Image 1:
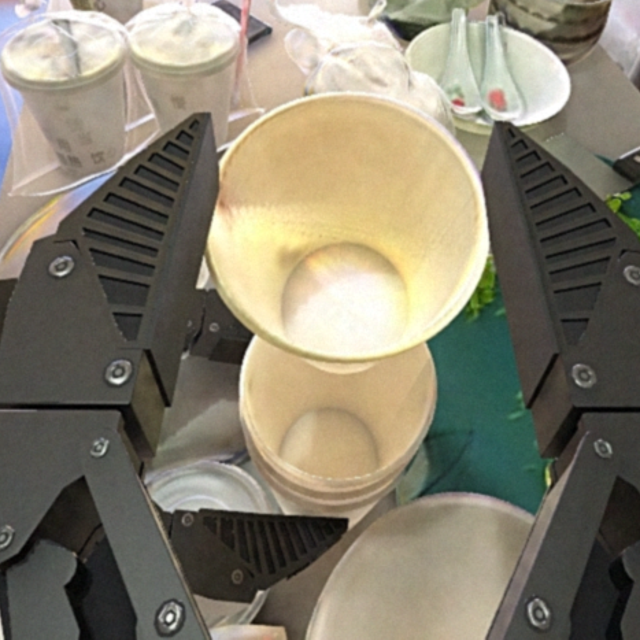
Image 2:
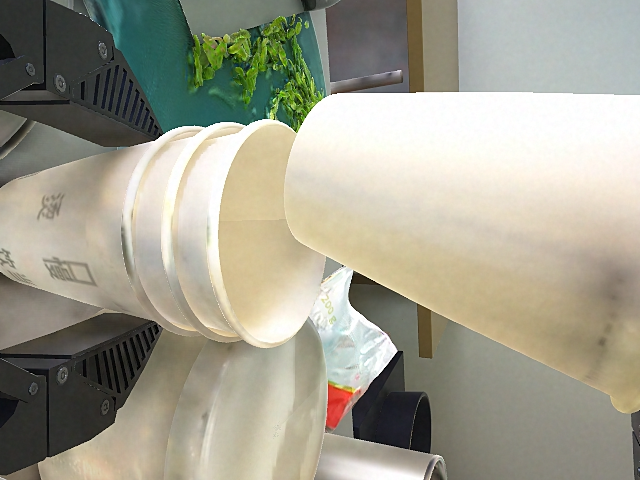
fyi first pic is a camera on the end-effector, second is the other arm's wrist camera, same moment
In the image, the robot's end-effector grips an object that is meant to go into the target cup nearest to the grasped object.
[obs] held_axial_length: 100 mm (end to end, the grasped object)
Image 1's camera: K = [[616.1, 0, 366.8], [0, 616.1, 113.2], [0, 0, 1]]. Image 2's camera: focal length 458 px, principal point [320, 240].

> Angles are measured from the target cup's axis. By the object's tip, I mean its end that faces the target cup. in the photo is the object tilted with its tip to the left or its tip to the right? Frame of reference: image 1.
right

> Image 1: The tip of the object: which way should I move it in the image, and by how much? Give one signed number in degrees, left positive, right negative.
2°

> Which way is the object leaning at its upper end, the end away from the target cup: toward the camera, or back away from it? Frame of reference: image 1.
Toward the camera

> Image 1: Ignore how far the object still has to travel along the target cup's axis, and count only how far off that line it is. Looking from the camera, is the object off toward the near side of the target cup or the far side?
Far side

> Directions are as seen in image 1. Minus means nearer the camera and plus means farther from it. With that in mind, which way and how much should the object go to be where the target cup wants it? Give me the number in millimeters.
-21.2 mm

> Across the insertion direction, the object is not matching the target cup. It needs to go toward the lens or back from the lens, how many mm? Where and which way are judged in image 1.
Toward the lens, 21.2 mm.
